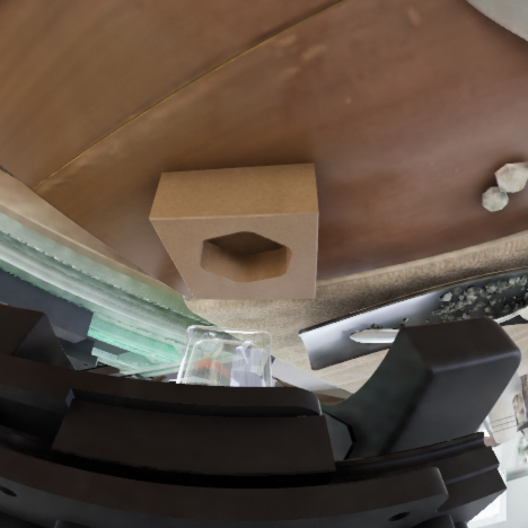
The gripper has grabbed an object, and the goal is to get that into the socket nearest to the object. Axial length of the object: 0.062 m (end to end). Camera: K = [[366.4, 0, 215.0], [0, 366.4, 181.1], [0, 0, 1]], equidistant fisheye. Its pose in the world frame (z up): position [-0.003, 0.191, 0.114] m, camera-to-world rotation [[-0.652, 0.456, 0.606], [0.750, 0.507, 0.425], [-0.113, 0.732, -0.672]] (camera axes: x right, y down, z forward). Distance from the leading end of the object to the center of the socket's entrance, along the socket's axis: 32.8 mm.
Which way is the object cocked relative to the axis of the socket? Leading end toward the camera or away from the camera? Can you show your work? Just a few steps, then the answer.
If it were straight, the object would be seen about 70° from end-on
It's seen about 92° from end-on
Its back end leans 92 - 70 = 22° away from the camera, so its leading end points toward the camera
=> Toward
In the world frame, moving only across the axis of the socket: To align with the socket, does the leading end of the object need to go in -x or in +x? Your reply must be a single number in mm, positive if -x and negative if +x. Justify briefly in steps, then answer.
Move right ≈ 3.5 mm, along [-0.66, 0.75, 0.00]
Move away from the camera ≈ -4.4 mm, along [0.75, 0.66, 0.00]
x: 3.5 × -0.66 + -4.4 × 0.75 = -5.6 mm
=> 5.6
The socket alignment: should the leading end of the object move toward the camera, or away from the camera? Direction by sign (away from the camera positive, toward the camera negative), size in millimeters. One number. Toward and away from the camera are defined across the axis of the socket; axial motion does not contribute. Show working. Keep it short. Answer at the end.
Leading end at [229, 329], socket at [244, 259]
Gap along the axis ≈ 32.8 mm
Pushed straight in, it lands at [236, 264]
Its miss has a component of 4.8 px away from the camera
Scale that way ≈ 1.07 px/mm
Offset = 4.8 / 1.07 = 4.5 mm
=> -4.5
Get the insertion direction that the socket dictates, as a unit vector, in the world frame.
[0.00, 0.00, -1.00]
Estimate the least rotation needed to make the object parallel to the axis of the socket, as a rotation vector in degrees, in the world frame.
[14, -16, 0]
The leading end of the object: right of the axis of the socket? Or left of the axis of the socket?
Left
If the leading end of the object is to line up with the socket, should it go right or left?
Right
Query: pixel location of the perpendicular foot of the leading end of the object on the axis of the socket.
[238, 326]
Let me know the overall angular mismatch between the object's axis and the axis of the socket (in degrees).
22°
